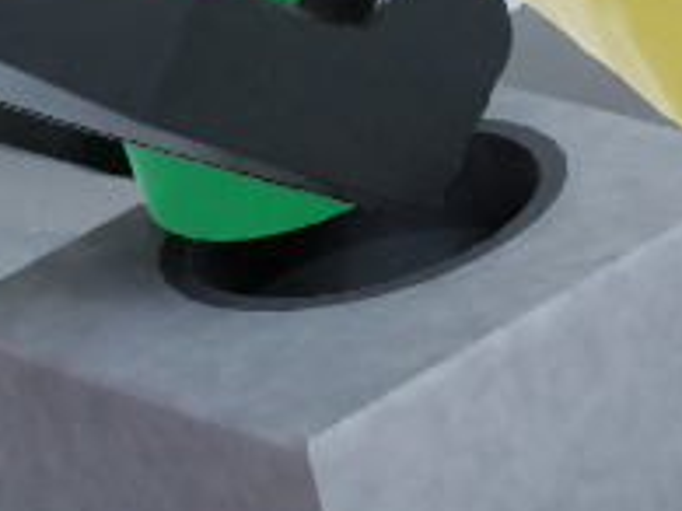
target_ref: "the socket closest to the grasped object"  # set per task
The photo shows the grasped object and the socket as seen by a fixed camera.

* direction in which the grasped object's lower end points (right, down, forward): [0.29, 0.87, 0.40]
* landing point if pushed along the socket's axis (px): [315, 201]
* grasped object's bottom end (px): [303, 150]
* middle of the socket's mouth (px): [363, 211]
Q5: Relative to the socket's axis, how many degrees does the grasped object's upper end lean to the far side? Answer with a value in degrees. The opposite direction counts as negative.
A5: -4
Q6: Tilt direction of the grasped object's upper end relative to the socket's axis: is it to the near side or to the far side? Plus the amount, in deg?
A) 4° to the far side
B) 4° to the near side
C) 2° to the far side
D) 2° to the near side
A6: B
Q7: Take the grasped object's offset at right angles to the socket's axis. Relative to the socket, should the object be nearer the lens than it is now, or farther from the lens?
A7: Nearer
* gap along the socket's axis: 3.7 mm
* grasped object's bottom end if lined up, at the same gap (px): [350, 160]
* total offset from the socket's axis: 4.5 mm
